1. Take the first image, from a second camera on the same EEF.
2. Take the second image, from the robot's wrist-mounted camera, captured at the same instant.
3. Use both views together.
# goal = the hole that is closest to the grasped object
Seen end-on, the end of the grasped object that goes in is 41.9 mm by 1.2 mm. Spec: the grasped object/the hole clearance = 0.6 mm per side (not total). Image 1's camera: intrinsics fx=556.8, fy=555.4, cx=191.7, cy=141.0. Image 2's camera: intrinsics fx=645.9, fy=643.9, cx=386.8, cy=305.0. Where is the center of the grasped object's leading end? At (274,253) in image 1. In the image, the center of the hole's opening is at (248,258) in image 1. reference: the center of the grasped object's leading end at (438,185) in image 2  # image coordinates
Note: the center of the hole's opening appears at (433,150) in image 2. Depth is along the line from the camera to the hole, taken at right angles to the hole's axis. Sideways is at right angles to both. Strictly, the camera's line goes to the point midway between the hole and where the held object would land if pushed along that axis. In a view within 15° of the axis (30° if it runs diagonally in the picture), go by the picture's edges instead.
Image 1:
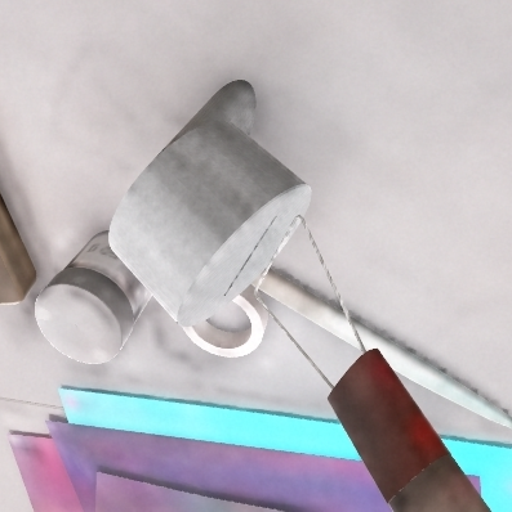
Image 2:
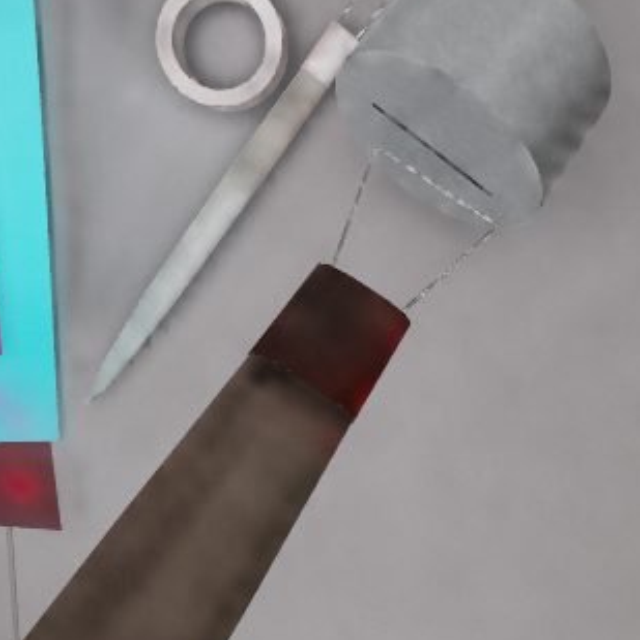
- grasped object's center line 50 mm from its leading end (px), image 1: (355,379)
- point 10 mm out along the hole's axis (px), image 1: (268,277)
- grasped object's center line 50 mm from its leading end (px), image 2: (359,301)
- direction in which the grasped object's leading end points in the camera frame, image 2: [0.43, -0.68, 0.60]
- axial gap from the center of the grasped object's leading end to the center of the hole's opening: 6.1 mm
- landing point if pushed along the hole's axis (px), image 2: (449,169)
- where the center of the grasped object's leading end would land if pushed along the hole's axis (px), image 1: (262,242)
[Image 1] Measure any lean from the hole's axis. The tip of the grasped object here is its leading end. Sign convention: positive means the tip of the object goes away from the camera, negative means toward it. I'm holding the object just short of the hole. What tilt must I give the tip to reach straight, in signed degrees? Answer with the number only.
-19
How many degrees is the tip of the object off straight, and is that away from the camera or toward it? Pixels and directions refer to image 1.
19°, away from the camera
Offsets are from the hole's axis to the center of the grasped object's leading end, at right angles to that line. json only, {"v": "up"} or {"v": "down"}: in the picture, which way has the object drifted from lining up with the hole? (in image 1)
{"v": "up"}
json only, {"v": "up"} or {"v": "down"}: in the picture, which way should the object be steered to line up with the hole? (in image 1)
{"v": "down"}
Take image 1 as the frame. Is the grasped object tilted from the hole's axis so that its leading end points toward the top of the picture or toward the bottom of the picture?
up
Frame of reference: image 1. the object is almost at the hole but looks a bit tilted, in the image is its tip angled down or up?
its tip is angled up.
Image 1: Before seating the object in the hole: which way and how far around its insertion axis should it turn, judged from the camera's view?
clockwise 5°
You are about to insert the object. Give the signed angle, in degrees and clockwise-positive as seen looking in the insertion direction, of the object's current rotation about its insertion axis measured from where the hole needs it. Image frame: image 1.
-5°
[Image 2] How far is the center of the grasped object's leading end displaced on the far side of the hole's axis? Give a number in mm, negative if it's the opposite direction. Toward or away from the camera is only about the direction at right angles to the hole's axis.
3.3
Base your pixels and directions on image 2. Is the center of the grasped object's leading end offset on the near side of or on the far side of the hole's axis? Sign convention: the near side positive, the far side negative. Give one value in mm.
-3.3
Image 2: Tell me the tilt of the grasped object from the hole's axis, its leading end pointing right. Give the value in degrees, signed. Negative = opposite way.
-1
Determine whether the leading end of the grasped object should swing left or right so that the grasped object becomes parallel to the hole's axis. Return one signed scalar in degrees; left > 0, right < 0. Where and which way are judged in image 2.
-1
